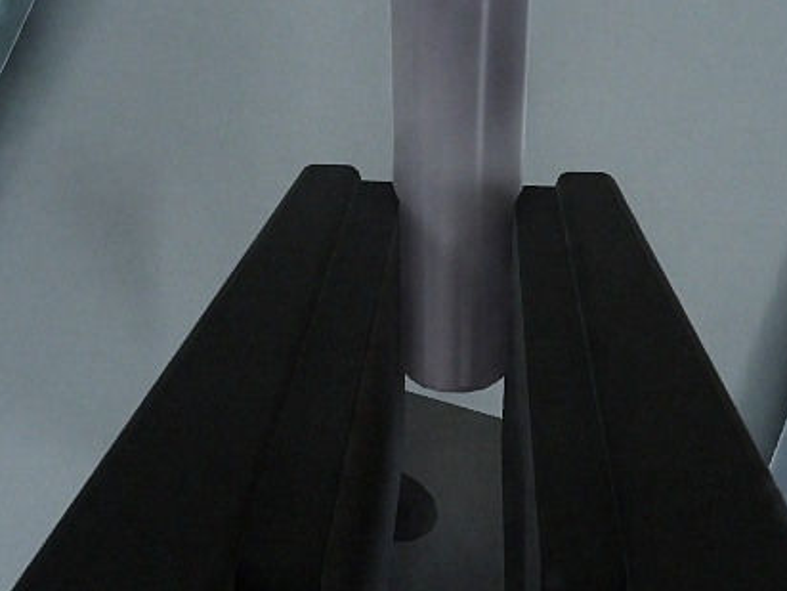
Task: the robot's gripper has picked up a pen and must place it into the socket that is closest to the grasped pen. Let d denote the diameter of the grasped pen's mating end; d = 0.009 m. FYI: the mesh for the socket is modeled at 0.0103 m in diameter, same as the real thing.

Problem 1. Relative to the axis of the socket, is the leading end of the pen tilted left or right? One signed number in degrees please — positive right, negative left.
17
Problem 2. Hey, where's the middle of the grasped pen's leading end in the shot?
[455, 370]
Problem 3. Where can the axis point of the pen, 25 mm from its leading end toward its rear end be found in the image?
[459, 25]
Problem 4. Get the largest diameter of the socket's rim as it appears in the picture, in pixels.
128 px
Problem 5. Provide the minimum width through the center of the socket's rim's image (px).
74 px
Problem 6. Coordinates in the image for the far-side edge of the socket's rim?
[389, 466]
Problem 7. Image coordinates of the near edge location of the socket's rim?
[363, 537]
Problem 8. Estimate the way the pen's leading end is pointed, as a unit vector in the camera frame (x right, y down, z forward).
[-0.02, 0.91, 0.42]
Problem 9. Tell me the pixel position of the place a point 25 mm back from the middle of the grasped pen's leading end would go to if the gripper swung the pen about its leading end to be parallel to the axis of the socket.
[570, 45]
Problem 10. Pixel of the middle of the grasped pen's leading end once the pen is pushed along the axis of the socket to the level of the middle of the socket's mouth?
[406, 508]
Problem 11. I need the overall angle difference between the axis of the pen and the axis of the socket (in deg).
17 degrees
